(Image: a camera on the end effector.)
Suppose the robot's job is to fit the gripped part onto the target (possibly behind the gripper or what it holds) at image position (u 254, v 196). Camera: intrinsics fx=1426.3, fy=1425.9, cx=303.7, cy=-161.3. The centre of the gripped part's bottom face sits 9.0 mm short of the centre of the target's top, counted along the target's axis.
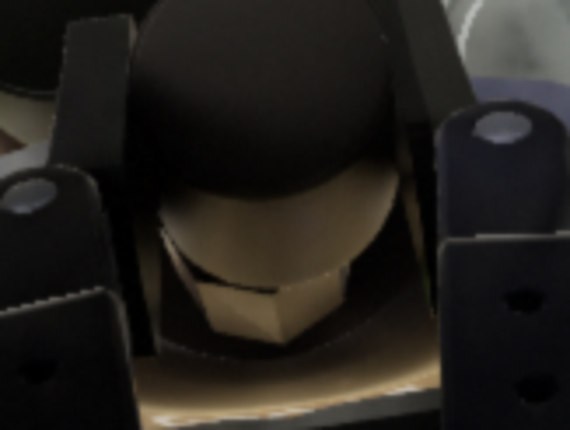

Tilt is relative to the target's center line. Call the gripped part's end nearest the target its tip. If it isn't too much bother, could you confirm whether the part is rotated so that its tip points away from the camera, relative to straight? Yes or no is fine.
No

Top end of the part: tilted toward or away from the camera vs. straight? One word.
away

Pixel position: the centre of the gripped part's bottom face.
(275, 167)

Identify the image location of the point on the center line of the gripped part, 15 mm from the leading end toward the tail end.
(267, 110)

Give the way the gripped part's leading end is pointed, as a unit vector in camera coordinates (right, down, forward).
[0.05, 0.61, 0.79]

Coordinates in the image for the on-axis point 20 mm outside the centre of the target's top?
(240, 135)

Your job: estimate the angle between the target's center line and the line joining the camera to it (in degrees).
20

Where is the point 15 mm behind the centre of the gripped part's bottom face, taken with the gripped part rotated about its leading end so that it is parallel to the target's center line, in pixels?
(266, 118)

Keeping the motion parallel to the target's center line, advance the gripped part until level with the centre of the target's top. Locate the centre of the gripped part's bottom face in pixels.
(280, 192)

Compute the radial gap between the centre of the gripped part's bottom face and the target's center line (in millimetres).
3
